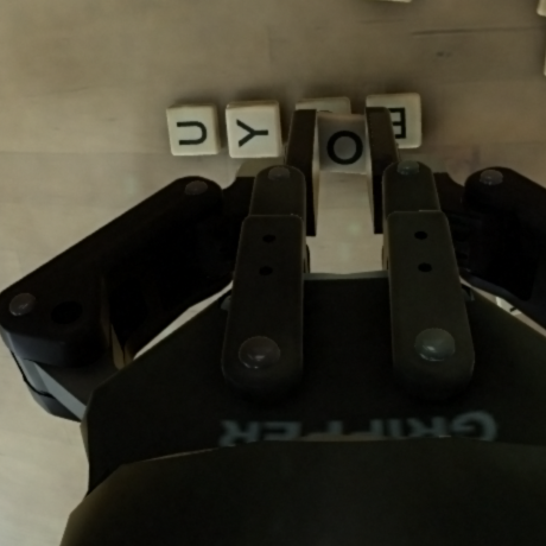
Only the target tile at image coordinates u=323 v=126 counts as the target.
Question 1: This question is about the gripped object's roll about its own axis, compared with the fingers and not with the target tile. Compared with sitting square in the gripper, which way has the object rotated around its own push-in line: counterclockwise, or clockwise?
It has rotated clockwise, by 6 degrees.

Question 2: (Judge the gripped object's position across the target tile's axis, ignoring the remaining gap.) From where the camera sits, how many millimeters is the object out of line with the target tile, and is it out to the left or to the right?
8.2 mm, to the right

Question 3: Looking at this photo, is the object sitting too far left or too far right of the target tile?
It's sitting too far right.

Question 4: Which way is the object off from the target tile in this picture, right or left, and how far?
Right, 8.2 mm

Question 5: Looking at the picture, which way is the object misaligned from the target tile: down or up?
Up

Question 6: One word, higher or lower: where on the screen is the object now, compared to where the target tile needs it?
higher

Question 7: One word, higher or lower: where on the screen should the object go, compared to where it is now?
lower

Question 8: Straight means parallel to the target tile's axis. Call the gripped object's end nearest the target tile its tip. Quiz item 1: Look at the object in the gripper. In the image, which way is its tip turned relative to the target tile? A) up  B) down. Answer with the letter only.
A

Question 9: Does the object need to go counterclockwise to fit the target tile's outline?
Yes

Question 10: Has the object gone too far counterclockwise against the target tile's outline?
No
